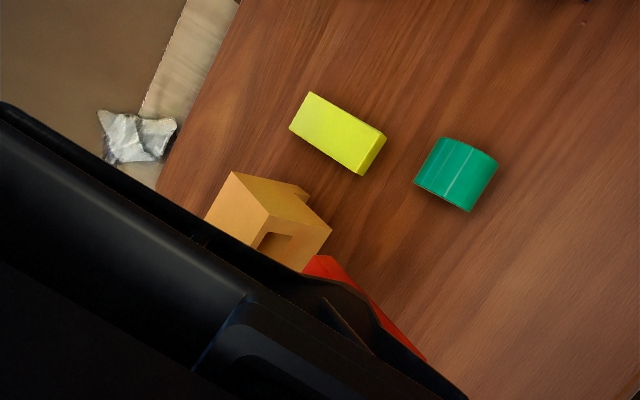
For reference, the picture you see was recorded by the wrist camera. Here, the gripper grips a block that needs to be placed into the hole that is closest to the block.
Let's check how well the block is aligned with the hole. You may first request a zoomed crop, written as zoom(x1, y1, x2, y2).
zoom(190, 160, 360, 330)
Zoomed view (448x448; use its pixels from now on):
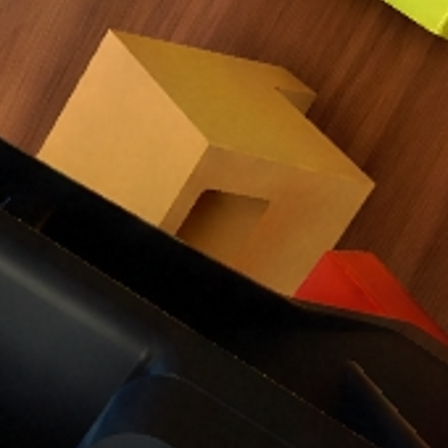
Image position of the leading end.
[305, 306]
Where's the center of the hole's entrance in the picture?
[196, 262]
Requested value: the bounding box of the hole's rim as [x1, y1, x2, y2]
[117, 187, 272, 329]
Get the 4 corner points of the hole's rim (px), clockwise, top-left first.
[204, 187], [272, 200], [189, 329], [117, 327]
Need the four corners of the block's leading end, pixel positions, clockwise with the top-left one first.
[325, 246], [371, 248], [287, 360], [237, 367]
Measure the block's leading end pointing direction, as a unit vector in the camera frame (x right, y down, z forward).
[-0.60, -0.58, 0.55]
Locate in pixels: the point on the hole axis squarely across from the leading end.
[243, 326]
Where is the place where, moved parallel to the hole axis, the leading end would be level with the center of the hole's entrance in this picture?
[256, 247]
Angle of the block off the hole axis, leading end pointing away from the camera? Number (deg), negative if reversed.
-6
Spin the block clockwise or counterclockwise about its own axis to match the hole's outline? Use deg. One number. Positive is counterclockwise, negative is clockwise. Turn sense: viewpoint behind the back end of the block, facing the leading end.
-1
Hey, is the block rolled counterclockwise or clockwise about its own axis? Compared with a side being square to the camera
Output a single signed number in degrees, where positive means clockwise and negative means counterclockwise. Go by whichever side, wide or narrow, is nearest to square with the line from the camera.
-29
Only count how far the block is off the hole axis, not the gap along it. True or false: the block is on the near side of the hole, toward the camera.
False
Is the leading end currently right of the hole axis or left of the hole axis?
Right
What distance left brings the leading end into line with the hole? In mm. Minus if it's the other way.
11
